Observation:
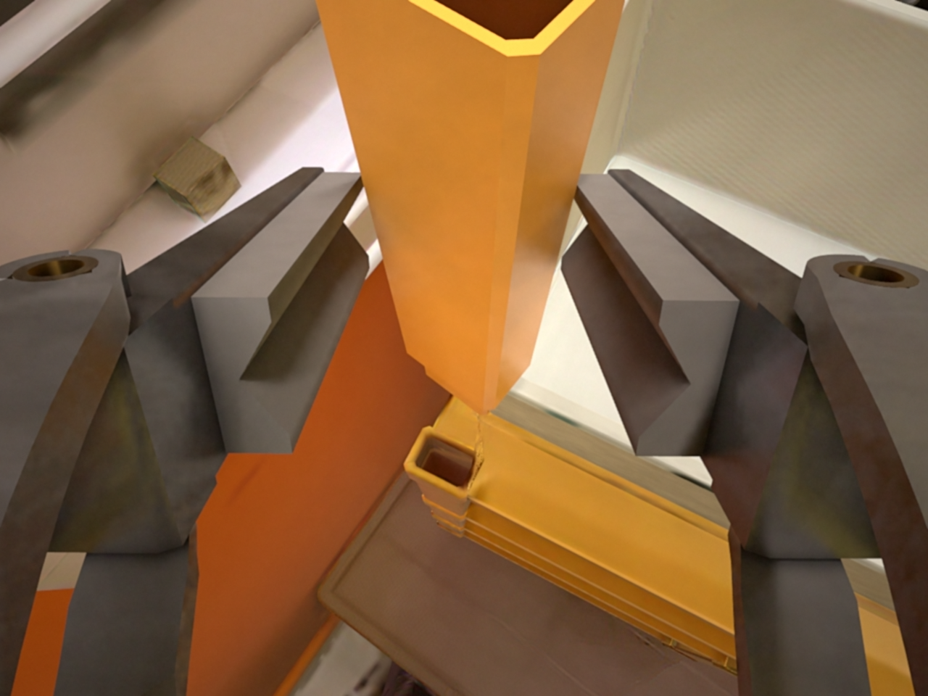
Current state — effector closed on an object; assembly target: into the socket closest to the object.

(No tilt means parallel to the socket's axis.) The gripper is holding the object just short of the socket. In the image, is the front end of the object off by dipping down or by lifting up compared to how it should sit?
down
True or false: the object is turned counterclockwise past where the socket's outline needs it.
False
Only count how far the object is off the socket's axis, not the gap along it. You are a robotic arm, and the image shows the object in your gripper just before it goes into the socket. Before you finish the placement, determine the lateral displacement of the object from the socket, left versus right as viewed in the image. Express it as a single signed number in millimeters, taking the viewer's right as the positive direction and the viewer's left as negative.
+10 mm
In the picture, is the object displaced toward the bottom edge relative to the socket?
No
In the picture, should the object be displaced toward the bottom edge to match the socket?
Yes
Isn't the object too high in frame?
Yes
